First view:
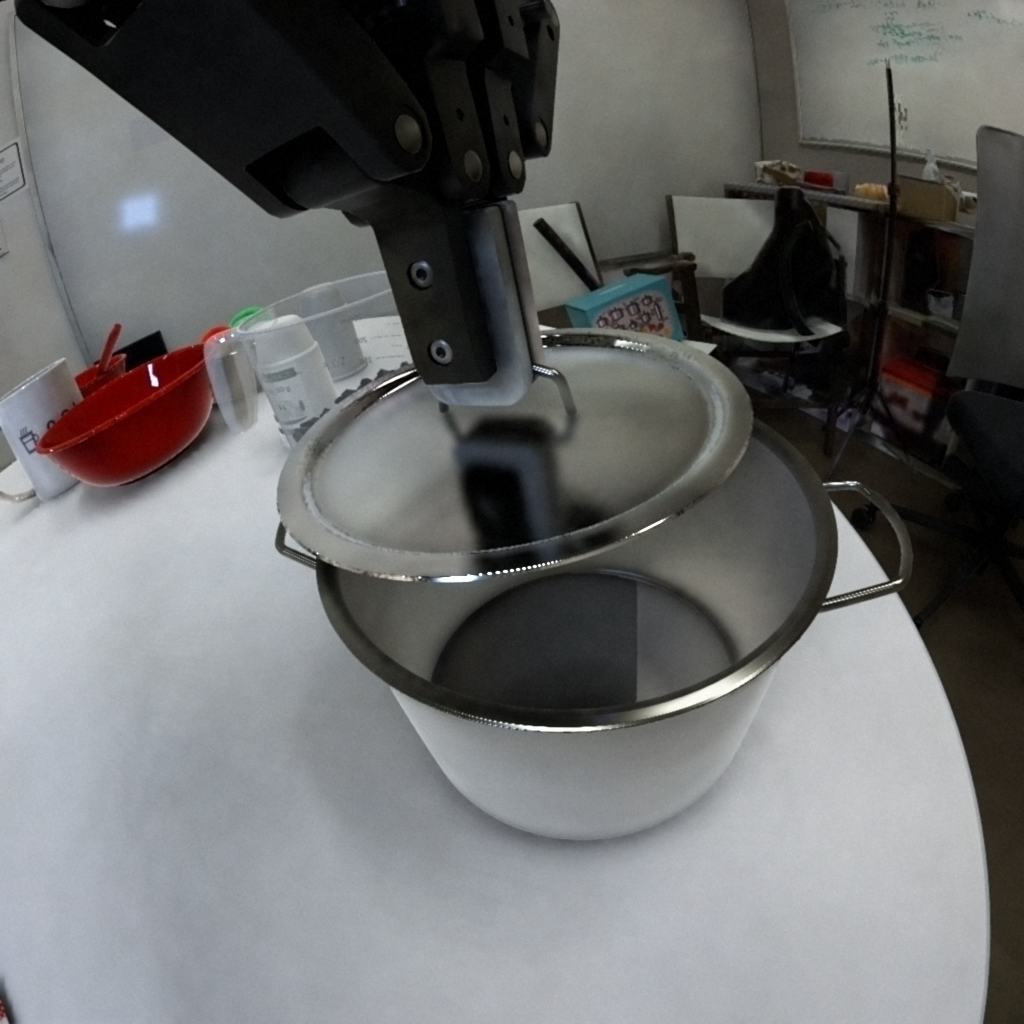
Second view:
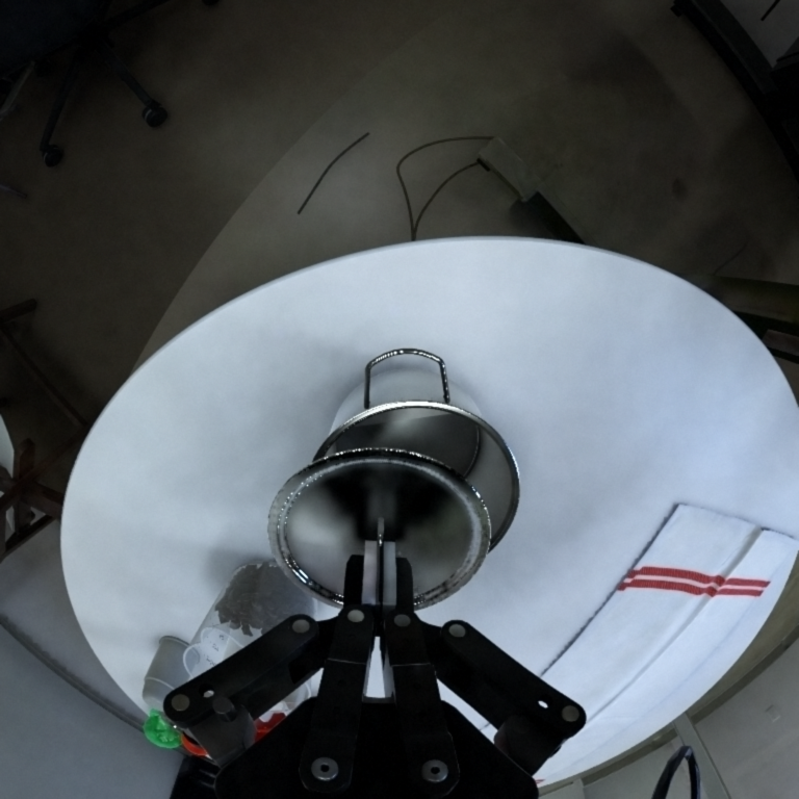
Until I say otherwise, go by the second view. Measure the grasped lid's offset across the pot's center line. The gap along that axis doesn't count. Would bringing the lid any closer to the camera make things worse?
No
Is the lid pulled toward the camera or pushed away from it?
pushed
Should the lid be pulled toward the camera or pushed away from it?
pulled
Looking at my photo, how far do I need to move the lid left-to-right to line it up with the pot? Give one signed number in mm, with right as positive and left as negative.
+15.8 mm
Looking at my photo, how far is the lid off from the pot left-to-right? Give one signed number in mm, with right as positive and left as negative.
-15.8 mm
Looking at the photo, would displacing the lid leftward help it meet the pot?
No
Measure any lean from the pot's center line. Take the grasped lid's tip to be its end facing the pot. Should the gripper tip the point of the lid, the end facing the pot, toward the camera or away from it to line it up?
Away from it
